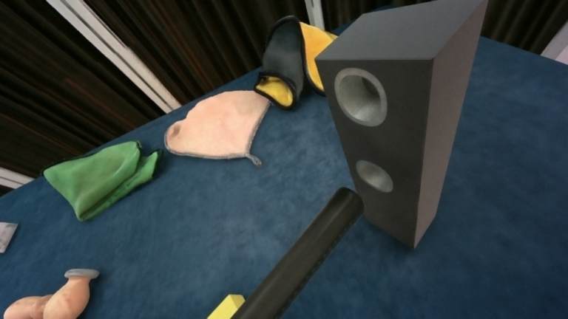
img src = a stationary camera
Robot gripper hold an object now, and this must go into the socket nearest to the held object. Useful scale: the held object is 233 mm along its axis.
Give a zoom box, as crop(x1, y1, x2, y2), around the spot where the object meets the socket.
crop(240, 110, 420, 290)
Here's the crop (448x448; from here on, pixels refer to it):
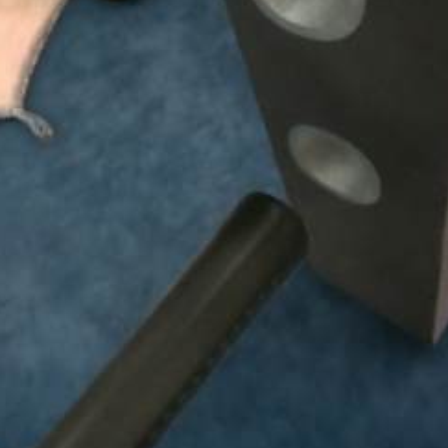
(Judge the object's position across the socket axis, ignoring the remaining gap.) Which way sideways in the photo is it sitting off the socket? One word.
left
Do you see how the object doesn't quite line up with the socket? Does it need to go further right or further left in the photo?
It needs to go further right.
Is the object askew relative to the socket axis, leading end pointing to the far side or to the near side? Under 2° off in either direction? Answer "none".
Far side
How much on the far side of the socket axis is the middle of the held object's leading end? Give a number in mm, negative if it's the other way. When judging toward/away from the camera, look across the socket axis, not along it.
1
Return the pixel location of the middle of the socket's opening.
(331, 165)
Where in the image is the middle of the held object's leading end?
(281, 218)
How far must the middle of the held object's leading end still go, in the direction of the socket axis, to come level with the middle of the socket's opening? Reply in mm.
19 mm
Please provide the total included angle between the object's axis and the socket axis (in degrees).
3°
